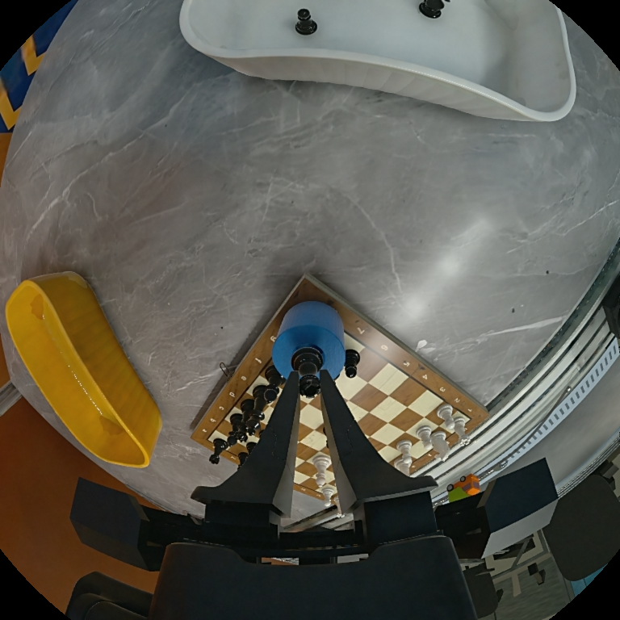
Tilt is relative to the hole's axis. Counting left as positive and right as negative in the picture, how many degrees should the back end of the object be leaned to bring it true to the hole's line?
8°

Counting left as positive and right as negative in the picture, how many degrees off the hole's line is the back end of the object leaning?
-8°

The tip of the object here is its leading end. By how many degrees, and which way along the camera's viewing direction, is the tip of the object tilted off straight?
4° away from the camera

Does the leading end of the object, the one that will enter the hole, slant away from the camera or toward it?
away

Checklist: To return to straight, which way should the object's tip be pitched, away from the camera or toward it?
The tip should be pitched 4° toward the camera.

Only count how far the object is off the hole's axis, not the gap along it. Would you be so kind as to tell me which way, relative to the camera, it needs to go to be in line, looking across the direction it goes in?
Away from the camera
